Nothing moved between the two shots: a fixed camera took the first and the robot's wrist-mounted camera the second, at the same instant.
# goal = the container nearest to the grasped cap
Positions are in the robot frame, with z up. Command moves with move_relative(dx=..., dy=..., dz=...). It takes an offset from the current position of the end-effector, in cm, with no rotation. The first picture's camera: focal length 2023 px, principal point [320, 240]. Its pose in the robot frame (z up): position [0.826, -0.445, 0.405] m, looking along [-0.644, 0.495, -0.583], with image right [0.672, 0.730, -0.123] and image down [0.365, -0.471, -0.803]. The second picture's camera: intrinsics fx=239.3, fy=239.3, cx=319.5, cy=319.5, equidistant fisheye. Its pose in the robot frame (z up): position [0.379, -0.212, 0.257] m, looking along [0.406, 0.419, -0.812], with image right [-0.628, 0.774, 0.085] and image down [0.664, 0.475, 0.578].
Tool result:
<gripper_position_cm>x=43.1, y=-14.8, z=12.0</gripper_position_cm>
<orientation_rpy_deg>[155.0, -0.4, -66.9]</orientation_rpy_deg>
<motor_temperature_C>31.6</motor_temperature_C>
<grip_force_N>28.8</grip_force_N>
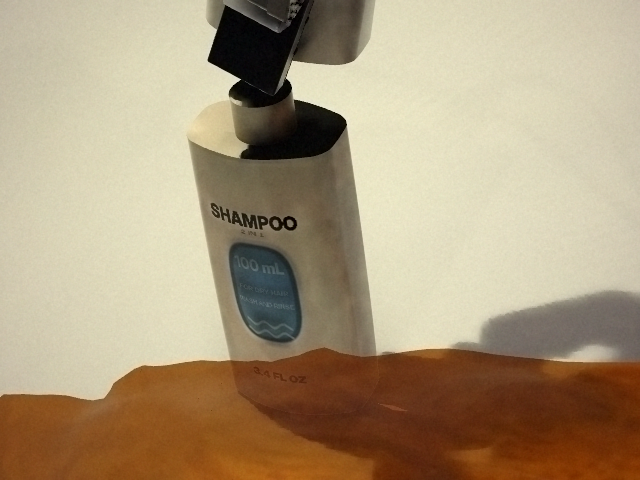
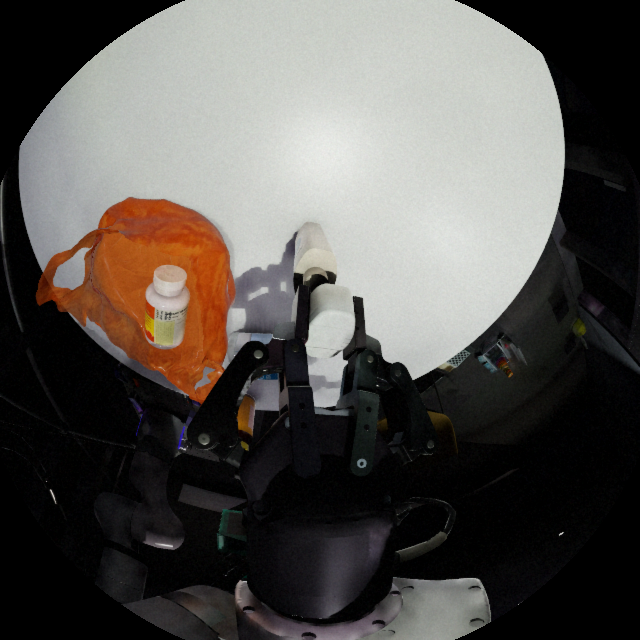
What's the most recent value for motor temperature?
31.6 C
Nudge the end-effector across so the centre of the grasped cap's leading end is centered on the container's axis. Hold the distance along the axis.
move_relative(dx=-0.4, dy=-1.0, dz=0.0)
